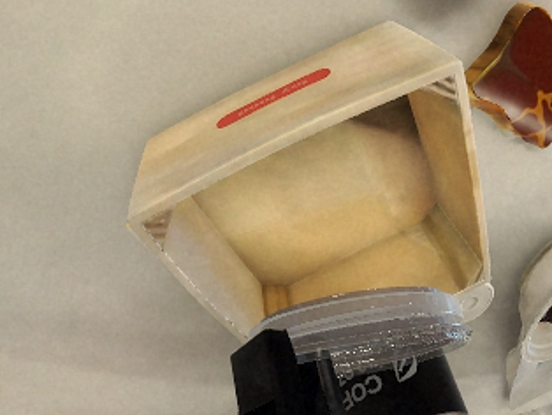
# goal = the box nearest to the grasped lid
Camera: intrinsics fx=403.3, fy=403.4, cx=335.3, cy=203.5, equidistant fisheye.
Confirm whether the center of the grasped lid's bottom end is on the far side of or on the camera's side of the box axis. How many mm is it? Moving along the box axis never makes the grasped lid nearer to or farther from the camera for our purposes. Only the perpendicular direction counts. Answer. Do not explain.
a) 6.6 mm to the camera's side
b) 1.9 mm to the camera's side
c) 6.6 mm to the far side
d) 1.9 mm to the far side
a

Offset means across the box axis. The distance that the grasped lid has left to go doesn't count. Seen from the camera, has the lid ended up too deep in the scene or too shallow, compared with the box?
Too shallow

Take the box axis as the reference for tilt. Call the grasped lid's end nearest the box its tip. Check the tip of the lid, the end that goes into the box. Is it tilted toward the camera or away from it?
Toward the camera

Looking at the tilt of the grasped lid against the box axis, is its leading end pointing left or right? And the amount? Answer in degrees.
right, 11°

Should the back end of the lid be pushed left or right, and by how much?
Right, 11°
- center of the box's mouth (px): (349, 259)
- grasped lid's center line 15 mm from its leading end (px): (359, 358)
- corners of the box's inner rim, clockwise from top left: (139, 221), (452, 73), (485, 279), (282, 371)
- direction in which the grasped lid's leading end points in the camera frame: [-0.15, -0.86, 0.48]
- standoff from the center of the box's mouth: 34.2 mm
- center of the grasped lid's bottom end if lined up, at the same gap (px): (374, 320)
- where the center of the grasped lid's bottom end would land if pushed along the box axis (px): (329, 255)
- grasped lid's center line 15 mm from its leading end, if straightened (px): (365, 350)
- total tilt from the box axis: 25°
